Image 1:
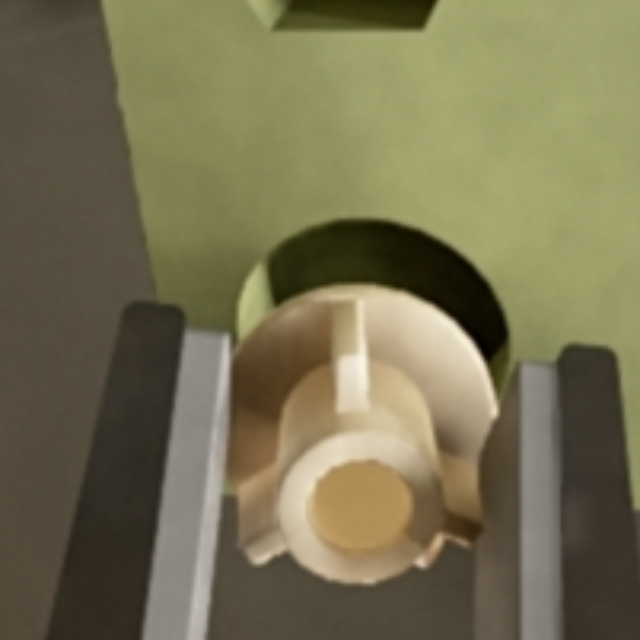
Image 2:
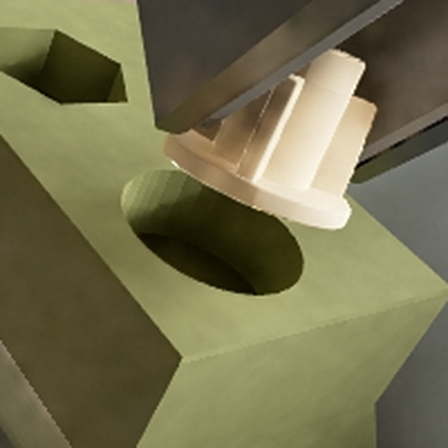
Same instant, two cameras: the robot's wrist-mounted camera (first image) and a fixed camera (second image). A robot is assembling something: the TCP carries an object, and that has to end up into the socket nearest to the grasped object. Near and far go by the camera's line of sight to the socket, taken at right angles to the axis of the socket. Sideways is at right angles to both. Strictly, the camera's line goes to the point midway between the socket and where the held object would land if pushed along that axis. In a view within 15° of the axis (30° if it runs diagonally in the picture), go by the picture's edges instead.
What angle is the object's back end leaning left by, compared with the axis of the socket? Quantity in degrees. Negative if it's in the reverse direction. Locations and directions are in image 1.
-7

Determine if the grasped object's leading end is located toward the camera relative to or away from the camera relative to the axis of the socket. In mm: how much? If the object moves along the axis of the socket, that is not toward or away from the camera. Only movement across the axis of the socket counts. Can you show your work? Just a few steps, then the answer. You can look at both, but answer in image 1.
Image 1: leading end at (355, 417), socket at (373, 342)
Image 2: leading end at (251, 185), socket at (213, 228)
Let g be the gap along the axis, d the offset away from image 1's camera, and s the offset to the right in image 1
s ≈ 0.5 mm
In image 1 it looks 6.6 mm out along the axis: 0.54 g + 0.84 d = 6.6
In image 2 it looks 6.6 mm out along the axis: 0.86 g - 0.42 d + 0.29 s = 6.6
Solving: g = 8.6 mm, d = 2.3 mm
Answer: 2.3 mm away

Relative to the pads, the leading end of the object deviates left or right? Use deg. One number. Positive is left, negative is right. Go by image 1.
0

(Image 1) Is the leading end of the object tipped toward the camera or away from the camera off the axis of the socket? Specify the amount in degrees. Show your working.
Leading end at (355, 417)
10 mm back along its center line: (357, 463)
If it were straight, that would be at (332, 486)
The difference has a component of 26.1 px toward the camera
At about 9.91 px/mm, that's 26.1 / 9.91 = 2.6 mm
Its back end leans asin(2.6 / 10) = 15° that way, so its leading end points away from the camera
Answer: 15 degrees away
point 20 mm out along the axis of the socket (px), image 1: (330, 472)
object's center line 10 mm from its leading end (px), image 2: (285, 109)
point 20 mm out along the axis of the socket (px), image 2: (279, 96)
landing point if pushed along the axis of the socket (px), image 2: (223, 240)
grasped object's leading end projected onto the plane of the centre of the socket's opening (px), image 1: (372, 364)
